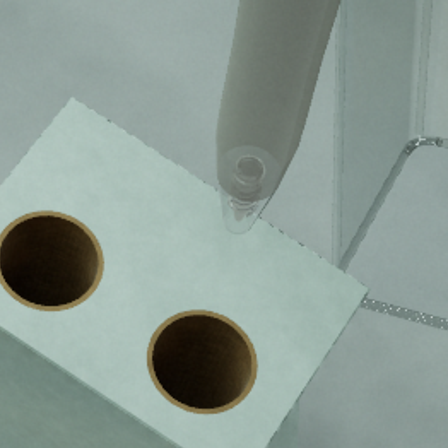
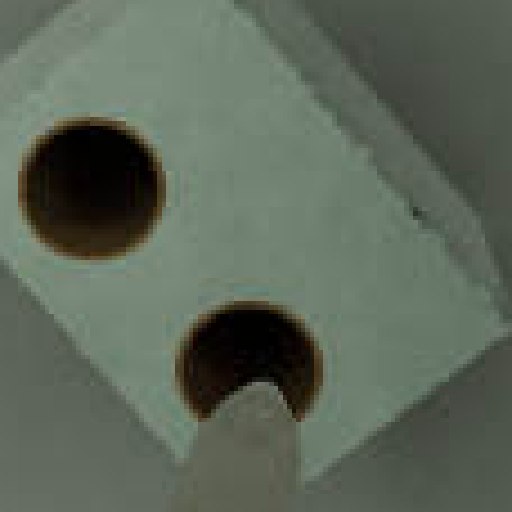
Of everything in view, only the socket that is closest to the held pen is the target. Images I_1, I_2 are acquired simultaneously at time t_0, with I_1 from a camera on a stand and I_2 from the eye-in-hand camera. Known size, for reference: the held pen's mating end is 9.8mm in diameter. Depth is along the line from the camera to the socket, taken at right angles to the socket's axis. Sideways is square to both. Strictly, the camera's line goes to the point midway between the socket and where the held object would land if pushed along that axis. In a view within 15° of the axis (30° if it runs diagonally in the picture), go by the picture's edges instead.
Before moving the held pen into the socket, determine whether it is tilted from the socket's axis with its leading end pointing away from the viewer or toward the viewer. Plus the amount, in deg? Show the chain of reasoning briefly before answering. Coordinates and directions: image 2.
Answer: If it were straight, the held pen would be seen about 19° from end-on
It's seen about 15° from end-on
Its rear end leans 19 - 15 = 4° toward the viewer, so its leading end points away from the viewer
So: Away, 4 deg
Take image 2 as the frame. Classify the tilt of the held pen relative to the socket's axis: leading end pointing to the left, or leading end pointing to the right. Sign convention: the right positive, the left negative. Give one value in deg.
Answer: 4
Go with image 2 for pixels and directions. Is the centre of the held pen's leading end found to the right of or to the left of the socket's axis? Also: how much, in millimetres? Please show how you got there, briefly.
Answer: Leading end at [262, 397], socket at [249, 371]
Gap along the axis ≈ 29.0 mm
Pushed straight in, it lands at [261, 308]
Its miss has a component of 12.2 px to the right
Scale that way ≈ 9.45 px/mm
Offset = 12.2 / 9.45 = 1.3 mm
So: Right, 1.3 mm
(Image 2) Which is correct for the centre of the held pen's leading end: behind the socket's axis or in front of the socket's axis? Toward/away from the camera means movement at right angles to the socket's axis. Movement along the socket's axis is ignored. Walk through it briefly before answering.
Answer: Image 2: leading end at [262, 397], socket at [249, 371]
Image 1: leading end at [237, 223], socket at [202, 361]
Let g be the gap along the axis, d the offset away from image 2's camera, and s the offset to the right in image 2
s ≈ 1.3 mm
In image 2 it looks 2.5 mm out along the axis: 0.31 g + 0.95 d - 0.01 s = 2.5
In image 1 it looks 17.5 mm out along the axis: 0.42 g - 0.66 d + 0.62 s = 17.5
Solving: g = 29.0 mm, d = -6.8 mm
So: In front
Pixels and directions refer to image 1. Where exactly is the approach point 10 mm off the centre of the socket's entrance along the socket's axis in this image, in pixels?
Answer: [216, 333]
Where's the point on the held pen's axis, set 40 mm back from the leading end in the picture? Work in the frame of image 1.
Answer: [281, 36]
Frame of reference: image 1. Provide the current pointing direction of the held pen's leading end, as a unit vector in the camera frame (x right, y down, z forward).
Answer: [-0.05, 0.46, 0.89]
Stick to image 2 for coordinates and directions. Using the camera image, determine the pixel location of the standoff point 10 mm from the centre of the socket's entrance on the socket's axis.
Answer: [249, 401]
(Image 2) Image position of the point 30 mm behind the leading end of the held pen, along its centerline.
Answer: [239, 488]
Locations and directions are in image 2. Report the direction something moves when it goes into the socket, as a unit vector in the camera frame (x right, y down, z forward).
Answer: [0.10, -0.25, 0.96]
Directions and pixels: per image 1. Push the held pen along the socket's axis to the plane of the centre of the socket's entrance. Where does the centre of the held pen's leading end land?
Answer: [195, 315]
